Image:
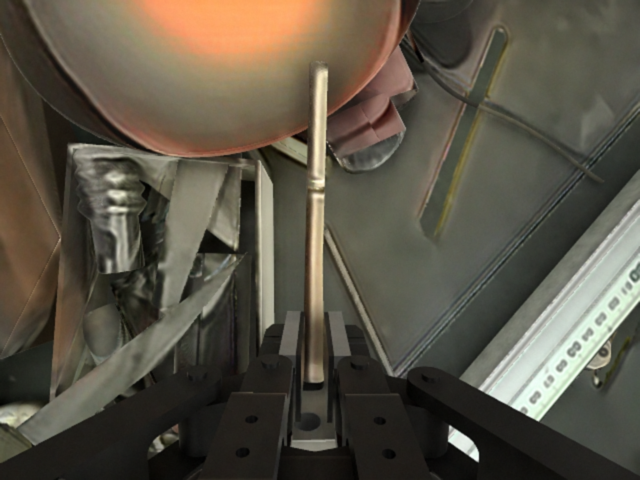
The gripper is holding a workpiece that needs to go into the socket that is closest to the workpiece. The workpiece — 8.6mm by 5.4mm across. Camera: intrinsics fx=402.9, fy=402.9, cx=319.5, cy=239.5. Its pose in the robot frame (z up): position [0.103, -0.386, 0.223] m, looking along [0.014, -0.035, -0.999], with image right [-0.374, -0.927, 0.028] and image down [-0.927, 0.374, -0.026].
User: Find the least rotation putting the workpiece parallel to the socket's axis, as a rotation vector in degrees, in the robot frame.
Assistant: [-1, -2, 1]
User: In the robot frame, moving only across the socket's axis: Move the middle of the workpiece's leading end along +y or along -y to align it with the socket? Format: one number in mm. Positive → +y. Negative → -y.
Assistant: +1.6
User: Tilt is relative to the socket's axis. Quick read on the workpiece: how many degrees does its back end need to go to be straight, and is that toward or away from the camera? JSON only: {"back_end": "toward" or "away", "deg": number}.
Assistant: {"back_end": "toward", "deg": 2.4}
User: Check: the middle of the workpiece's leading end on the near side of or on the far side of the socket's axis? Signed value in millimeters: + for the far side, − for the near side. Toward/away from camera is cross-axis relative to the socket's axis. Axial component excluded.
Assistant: -2.0
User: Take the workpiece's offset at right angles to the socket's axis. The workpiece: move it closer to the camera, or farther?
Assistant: Farther
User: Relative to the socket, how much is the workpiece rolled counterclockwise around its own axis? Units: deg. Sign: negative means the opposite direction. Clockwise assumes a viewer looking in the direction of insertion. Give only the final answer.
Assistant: +0.8
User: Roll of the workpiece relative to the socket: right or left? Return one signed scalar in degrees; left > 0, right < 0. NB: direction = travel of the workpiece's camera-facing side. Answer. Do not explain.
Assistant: -0.8
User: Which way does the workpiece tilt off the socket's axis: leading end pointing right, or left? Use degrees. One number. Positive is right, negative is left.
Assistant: -1.5
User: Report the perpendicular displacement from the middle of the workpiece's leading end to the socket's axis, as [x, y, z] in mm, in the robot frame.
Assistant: [1.3, 1.6, -1.9]
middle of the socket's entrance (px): [308, 383]
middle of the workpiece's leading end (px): [313, 379]
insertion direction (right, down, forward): [0.01, 0.96, 0.28]
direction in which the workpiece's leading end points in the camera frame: [-0.02, 0.97, 0.24]
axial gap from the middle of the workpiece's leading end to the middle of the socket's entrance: 3.2 mm
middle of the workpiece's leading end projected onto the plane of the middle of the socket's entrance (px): [313, 386]
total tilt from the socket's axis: 2.8°
